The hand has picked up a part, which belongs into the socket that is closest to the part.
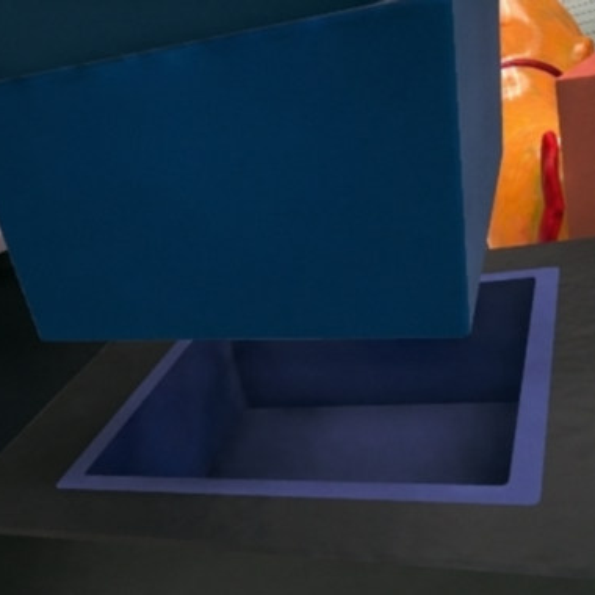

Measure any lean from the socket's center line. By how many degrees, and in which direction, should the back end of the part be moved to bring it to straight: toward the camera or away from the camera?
6°, away from the camera
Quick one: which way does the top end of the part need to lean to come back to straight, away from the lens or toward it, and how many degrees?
Away from the lens, 6°
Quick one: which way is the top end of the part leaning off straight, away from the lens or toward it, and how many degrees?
Toward the lens, 6°
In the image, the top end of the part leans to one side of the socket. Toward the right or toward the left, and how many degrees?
Toward the right, 3°
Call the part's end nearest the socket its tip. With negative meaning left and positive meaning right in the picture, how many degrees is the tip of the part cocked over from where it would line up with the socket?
-3°
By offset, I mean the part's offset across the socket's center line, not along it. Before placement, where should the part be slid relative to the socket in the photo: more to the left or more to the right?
It should be slid more to the right.
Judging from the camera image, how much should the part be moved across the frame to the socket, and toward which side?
1.1 mm toward the right
